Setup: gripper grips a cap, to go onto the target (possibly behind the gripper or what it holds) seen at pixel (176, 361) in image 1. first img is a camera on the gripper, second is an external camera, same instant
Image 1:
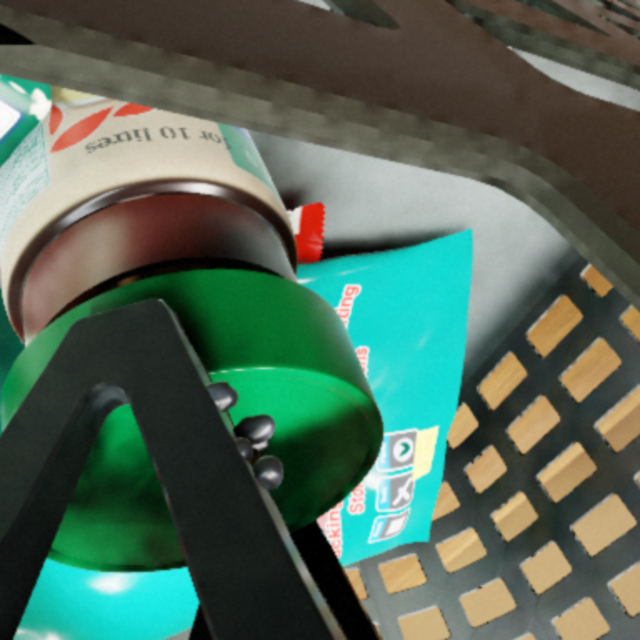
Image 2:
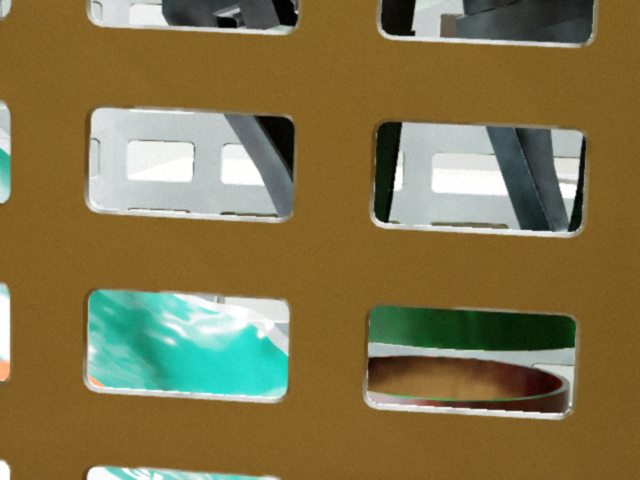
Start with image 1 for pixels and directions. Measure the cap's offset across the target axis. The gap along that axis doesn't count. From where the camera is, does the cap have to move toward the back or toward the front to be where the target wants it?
back
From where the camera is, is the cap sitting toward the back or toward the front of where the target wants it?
front
